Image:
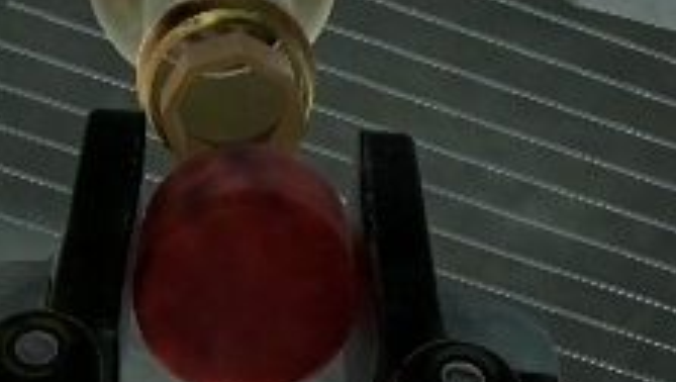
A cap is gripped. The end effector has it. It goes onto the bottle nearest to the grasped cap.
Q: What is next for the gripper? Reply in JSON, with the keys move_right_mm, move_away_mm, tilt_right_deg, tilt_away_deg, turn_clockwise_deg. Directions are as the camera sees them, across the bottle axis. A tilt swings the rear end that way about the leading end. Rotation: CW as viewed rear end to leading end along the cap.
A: {"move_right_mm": 0.4, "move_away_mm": -3.4, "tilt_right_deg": 1, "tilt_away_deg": -1, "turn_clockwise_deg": 0}
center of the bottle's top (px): (233, 122)
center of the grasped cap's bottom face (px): (244, 244)
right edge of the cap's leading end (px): (352, 232)
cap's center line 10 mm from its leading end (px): (246, 284)
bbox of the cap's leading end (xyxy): [139, 143, 349, 340]
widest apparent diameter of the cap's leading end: 211 px
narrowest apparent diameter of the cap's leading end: 196 px
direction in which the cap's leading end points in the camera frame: [-0.01, -0.27, 0.96]
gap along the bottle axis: 31.0 mm
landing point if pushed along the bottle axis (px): (233, 147)
